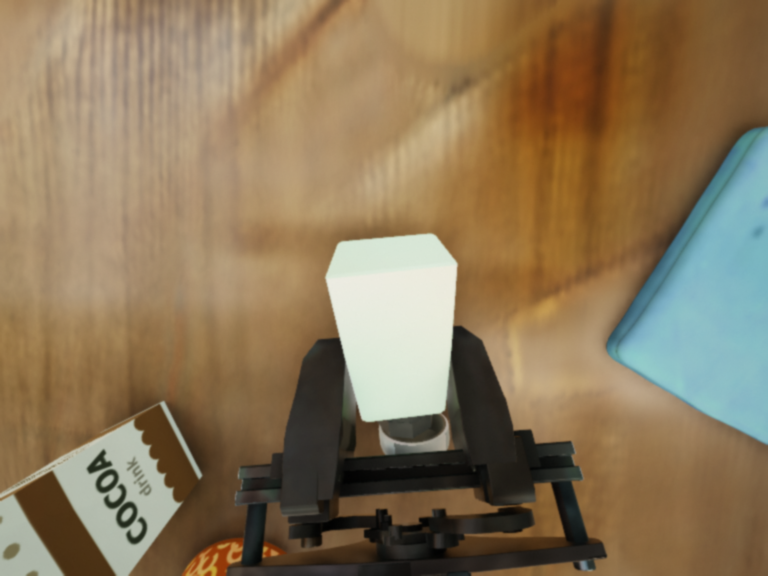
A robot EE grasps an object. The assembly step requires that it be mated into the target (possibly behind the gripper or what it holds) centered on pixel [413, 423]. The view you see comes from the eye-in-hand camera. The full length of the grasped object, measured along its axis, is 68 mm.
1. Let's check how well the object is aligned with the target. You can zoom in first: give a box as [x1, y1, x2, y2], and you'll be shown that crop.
[250, 220, 540, 510]
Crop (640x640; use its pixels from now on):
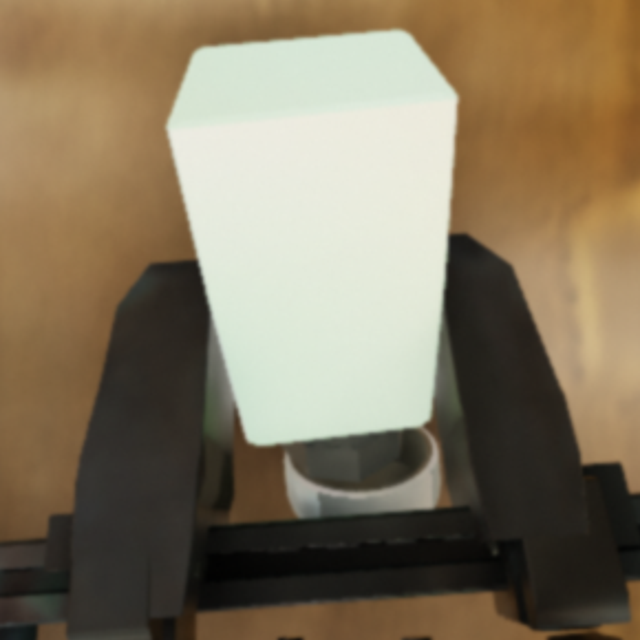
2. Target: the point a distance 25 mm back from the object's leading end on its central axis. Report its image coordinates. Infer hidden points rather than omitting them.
(333, 317)
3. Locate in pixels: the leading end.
(342, 433)
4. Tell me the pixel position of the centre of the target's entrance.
(360, 448)
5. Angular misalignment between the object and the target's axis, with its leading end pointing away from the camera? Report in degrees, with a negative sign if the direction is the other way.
15
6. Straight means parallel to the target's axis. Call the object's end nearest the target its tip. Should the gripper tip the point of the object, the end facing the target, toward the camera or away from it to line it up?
Toward the camera
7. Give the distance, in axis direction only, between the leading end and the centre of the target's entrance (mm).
3.4
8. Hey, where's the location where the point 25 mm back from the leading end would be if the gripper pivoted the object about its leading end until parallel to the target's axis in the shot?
(331, 298)
